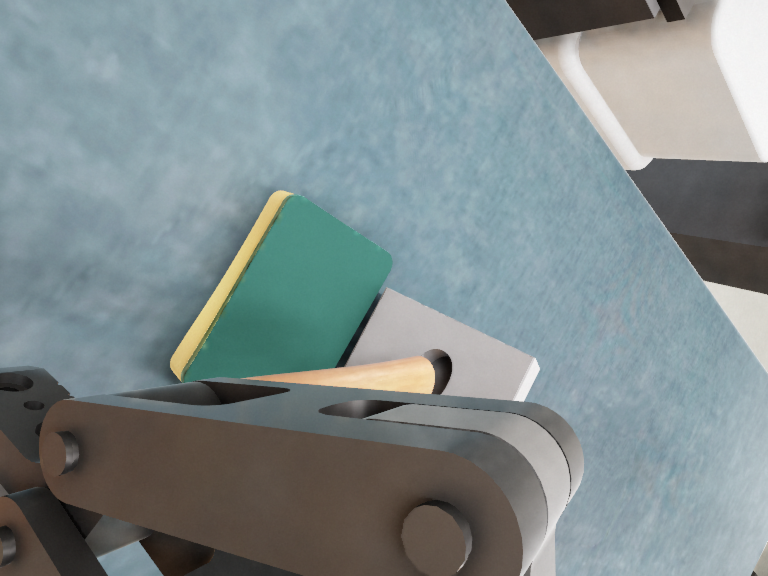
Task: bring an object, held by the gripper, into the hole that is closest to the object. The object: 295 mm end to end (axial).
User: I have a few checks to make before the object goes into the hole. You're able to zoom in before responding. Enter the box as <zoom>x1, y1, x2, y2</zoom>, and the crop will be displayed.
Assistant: <zoom>370, 350, 530, 510</zoom>
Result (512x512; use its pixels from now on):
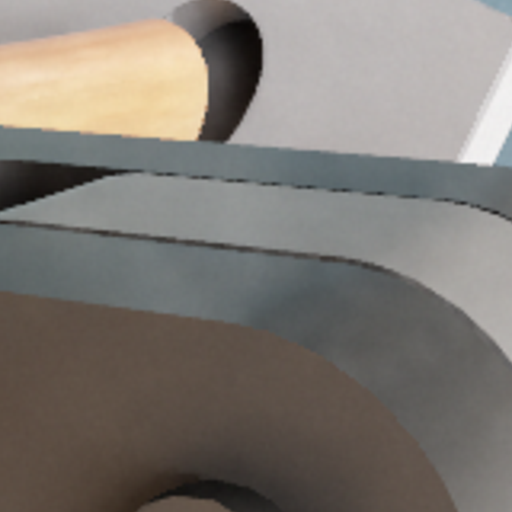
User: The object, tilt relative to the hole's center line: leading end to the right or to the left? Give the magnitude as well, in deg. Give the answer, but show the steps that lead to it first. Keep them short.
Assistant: Leading end at (145, 108)
20 mm back along its center line: (80, 124)
If it were straight, that would be at (107, 94)
The difference has a component of 29.8 px to the left
At about 6.82 px/mm, that's 29.8 / 6.82 = 4.4 mm
Its tail end leans asin(4.4 / 20) = 13° that way, so its leading end points to the right
Answer: Right, 13°
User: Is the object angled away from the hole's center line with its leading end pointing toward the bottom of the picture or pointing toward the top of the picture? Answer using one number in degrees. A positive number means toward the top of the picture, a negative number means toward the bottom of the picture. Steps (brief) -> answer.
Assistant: Leading end at (145, 108)
20 mm back along its center line: (80, 124)
If it were straight, that would be at (107, 94)
The difference has a component of 28.3 px toward the bottom of the picture
At about 7.2 px/mm, that's 28.3 / 7.2 = 3.9 mm
Its tail end leans asin(3.9 / 20) = 11° that way, so its leading end points toward the top of the picture
Answer: +11
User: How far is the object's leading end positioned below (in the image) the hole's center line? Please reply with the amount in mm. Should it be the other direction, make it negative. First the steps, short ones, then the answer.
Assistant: Leading end at (145, 108), hole at (191, 81)
Gap along the axis ≈ 25.7 mm
Pushed straight in, it lands at (186, 123)
Its miss has a component of 42.2 px toward the bottom of the picture
Scale that way ≈ 6.13 px/mm
Offset = 42.2 / 6.13 = 6.9 mm
Answer: +6.9
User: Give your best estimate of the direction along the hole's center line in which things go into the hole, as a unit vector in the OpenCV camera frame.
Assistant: [0.32, 0.26, 0.91]
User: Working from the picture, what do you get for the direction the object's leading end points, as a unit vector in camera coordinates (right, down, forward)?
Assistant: [0.51, 0.04, 0.86]
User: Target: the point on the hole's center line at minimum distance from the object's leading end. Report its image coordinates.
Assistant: (151, 62)
